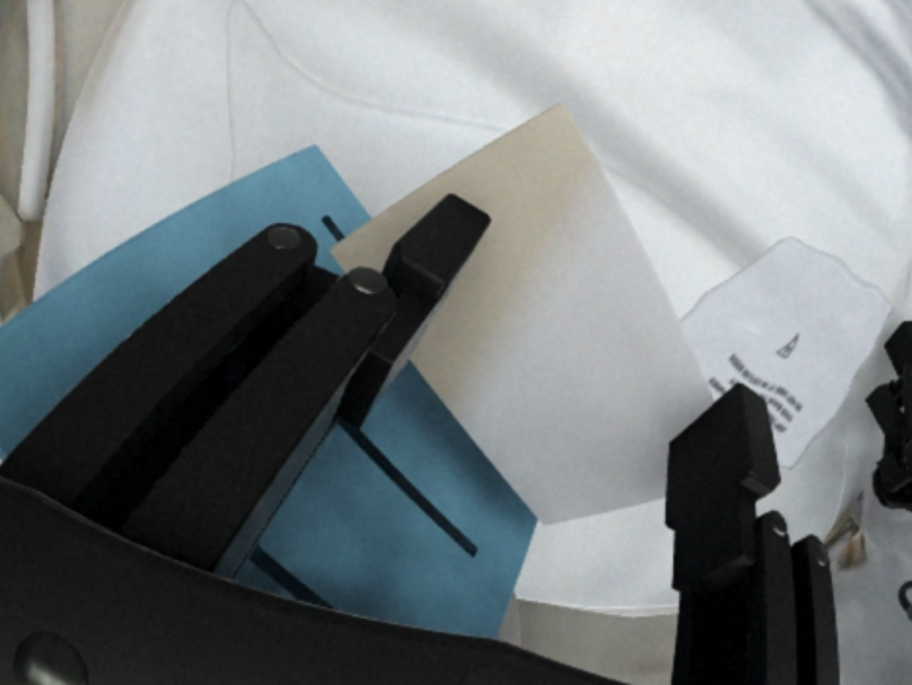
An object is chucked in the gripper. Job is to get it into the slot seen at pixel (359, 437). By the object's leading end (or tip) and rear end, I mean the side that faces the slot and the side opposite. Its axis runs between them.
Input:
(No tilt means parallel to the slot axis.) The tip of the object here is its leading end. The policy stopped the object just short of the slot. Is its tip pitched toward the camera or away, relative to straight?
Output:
Its tip is pitched toward the camera.
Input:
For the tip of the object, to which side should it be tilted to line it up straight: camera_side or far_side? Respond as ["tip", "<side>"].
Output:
["tip", "far_side"]
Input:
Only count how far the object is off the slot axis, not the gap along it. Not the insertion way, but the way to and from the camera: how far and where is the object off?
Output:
12 mm too far from the camera
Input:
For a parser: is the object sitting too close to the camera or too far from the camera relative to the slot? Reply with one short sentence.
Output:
It is too far from the camera.
